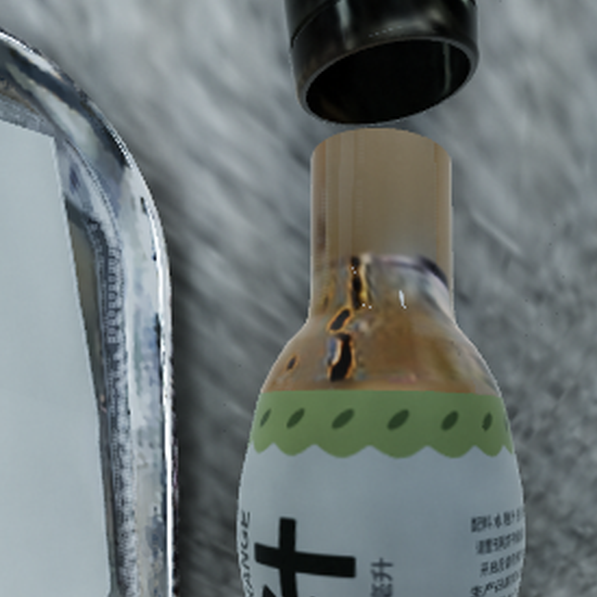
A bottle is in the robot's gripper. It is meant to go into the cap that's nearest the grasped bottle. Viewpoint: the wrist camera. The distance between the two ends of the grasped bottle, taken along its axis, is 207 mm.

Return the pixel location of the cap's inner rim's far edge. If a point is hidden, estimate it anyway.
(390, 120)

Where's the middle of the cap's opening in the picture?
(387, 87)

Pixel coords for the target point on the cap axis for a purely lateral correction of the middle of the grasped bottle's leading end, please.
(394, 158)

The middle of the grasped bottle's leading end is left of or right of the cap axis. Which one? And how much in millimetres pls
left, 2.6 mm

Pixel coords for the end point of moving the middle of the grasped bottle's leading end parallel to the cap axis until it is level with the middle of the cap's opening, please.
(373, 96)

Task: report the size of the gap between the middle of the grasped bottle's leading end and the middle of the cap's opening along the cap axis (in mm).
8.9 mm

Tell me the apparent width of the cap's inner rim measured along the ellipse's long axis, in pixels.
169 px

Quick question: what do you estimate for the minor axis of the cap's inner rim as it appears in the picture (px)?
76 px

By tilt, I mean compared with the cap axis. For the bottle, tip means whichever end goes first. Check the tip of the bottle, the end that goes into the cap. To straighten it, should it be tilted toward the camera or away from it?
Toward the camera

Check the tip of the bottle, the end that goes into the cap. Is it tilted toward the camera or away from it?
Away from it

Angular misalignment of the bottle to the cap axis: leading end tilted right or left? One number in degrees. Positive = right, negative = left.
9

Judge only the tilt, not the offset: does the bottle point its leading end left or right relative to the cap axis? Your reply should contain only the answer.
right

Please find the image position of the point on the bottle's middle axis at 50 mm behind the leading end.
(382, 455)

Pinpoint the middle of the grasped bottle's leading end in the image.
(381, 165)

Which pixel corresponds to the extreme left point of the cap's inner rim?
(306, 104)
